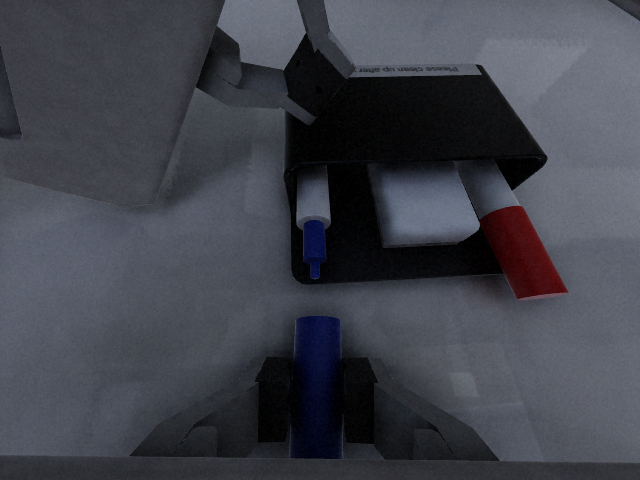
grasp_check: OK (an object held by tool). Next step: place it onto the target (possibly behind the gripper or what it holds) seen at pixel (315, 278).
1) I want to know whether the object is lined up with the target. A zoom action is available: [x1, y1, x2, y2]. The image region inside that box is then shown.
[240, 250, 430, 440]
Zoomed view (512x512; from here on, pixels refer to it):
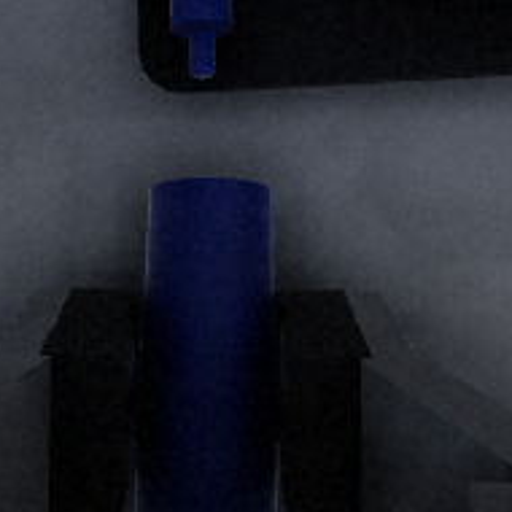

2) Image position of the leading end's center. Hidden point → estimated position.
(210, 191)

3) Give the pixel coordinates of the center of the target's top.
(203, 76)

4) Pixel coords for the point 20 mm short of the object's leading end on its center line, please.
(208, 345)

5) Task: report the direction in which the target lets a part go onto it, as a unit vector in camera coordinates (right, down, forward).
[-0.05, -0.90, 0.43]

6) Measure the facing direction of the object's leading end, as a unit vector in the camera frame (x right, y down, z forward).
[0.01, -0.85, 0.53]

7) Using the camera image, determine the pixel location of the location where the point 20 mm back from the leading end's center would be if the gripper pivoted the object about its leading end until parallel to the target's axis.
(217, 343)

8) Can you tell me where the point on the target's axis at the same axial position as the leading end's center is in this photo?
(208, 191)

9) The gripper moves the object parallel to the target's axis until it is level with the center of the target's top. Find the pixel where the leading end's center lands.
(205, 77)

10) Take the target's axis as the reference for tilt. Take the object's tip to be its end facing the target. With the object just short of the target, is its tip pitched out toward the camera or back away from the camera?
Back away from the camera

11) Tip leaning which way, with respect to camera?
Away from the camera.

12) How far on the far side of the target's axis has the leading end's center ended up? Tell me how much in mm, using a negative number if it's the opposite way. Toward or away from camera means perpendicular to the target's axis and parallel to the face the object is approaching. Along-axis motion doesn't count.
0

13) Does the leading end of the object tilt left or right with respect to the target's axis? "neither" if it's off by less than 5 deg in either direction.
neither

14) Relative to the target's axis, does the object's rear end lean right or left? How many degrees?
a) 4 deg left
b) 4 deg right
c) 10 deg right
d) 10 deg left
a

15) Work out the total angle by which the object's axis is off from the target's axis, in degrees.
8
